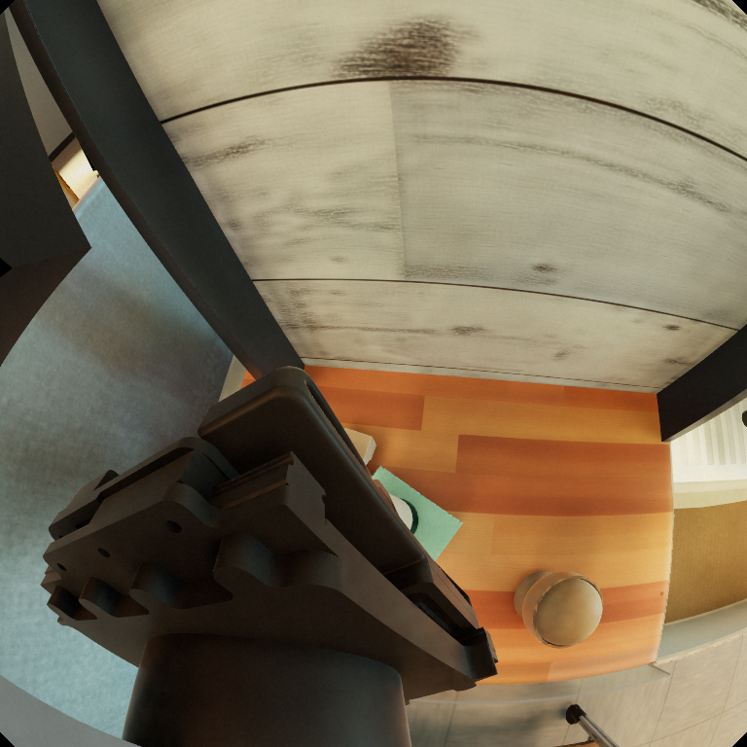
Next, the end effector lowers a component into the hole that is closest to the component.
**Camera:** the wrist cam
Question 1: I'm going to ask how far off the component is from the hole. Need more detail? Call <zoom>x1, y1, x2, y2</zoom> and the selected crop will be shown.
<zoom>340, 460, 450, 570</zoom>
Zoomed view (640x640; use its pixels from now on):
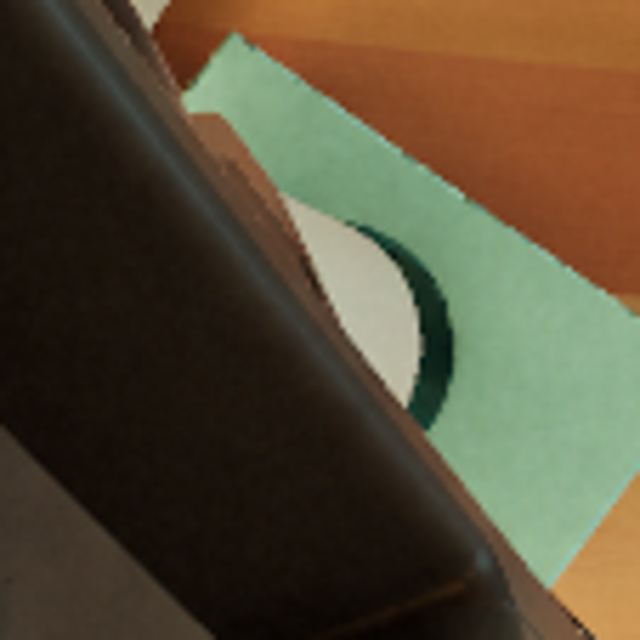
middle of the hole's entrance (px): [319, 351]
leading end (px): [288, 347]
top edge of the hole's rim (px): [317, 218]
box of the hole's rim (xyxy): [184, 219, 454, 482]
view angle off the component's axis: 19 degrees
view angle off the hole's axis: 3 degrees
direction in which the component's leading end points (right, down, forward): [0.35, 0.46, 0.82]
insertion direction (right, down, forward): [0.11, 0.40, 0.91]
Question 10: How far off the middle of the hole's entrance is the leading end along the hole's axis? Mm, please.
Unclear when looking along the axis: about 0 to 11 mm. A look from the side would help.
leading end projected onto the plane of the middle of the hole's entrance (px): [293, 347]
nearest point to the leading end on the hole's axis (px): [315, 350]
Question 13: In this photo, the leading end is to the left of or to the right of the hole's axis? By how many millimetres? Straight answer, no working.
3 mm left
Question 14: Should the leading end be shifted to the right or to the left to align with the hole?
right
